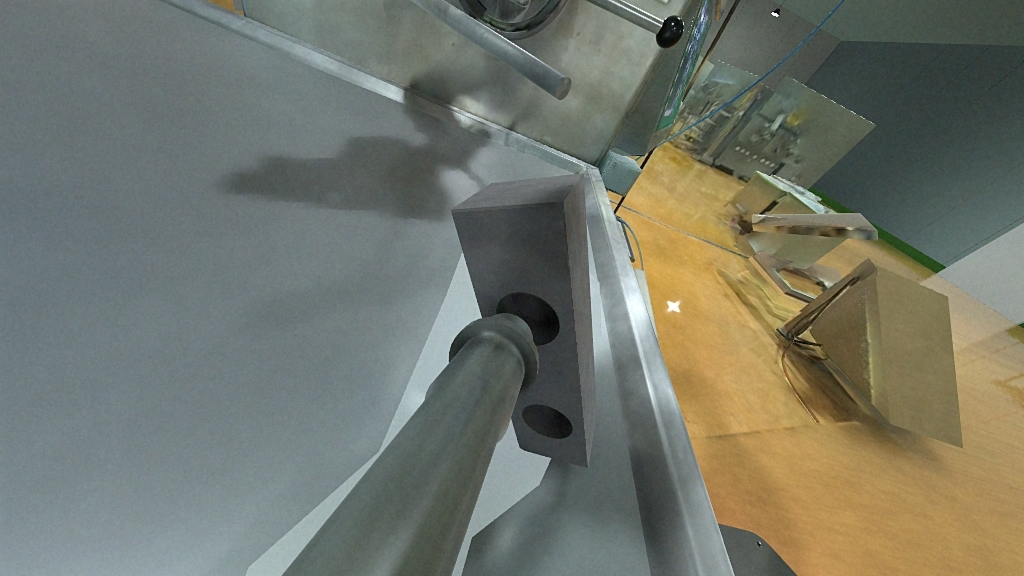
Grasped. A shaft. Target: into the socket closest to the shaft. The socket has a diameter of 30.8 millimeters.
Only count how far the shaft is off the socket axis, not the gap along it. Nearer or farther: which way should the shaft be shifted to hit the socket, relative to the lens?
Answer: Farther
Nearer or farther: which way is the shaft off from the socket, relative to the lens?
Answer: Nearer
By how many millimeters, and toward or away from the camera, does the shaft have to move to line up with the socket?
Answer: 5.9 mm away from the camera.
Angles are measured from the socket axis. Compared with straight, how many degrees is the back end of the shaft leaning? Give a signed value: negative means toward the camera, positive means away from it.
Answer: -23°
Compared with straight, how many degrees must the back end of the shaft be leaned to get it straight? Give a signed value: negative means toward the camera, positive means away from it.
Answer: +23°
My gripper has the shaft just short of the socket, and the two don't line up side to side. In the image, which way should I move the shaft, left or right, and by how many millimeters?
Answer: Right, 4.0 mm
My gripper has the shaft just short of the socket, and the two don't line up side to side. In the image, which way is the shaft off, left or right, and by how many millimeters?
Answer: Left, 4.0 mm
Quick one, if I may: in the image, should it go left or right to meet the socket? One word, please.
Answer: right
